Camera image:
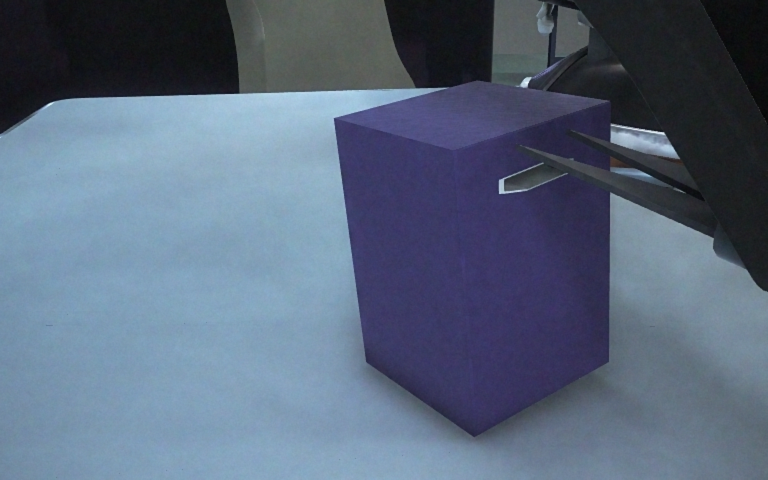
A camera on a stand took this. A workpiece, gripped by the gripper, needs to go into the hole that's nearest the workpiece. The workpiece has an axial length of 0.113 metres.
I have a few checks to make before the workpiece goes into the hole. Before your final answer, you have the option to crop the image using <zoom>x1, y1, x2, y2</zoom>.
<zoom>340, 0, 740, 400</zoom>
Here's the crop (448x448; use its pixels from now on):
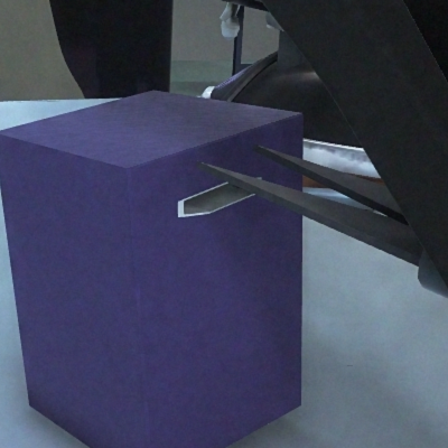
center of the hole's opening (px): (221, 196)
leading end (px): (225, 155)
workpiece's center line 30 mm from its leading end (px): (383, 215)
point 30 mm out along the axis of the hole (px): (367, 236)
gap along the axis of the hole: 5.9 mm
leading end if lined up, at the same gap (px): (246, 203)
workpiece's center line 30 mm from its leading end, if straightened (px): (385, 191)
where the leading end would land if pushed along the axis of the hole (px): (199, 149)

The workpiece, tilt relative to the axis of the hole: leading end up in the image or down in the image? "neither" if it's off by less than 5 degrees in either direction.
up

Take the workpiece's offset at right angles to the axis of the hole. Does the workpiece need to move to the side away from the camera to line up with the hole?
Yes

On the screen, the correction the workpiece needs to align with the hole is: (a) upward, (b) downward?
(b) downward

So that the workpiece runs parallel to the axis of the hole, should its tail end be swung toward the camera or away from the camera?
toward
